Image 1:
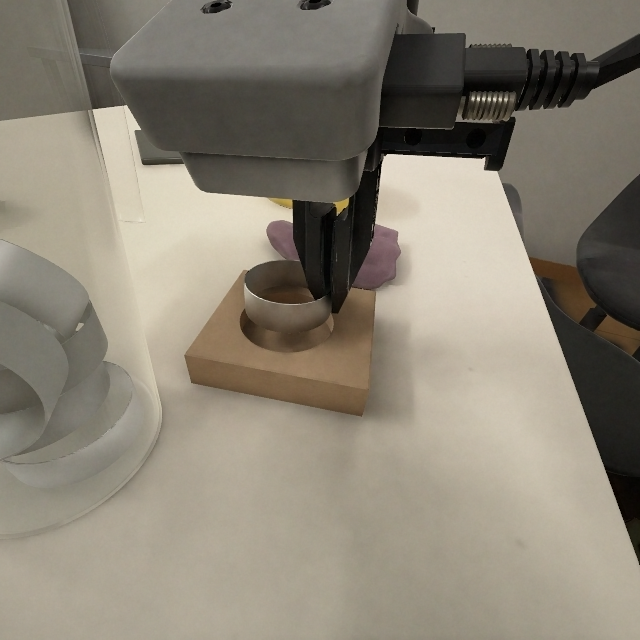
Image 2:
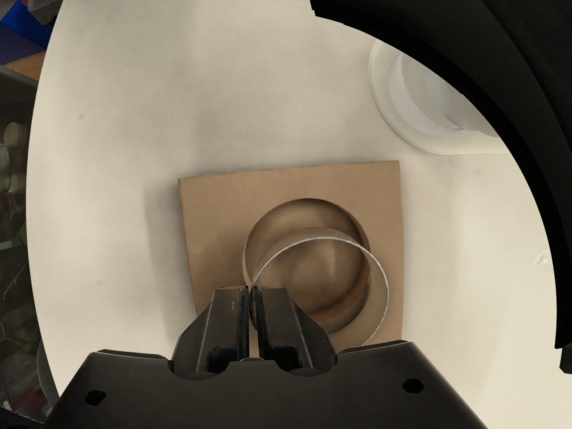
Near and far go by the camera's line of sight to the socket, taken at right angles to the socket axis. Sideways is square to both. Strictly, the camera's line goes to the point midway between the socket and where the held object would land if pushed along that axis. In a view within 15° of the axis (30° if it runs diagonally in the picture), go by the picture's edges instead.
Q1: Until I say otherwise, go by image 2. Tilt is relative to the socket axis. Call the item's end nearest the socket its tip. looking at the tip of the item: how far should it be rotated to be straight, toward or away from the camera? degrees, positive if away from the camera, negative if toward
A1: +3°

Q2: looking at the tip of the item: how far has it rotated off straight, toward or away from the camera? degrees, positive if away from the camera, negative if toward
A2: -3°

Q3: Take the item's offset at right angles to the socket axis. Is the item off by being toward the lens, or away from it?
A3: Away from the lens, 9.0 mm.

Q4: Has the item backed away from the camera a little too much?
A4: Yes
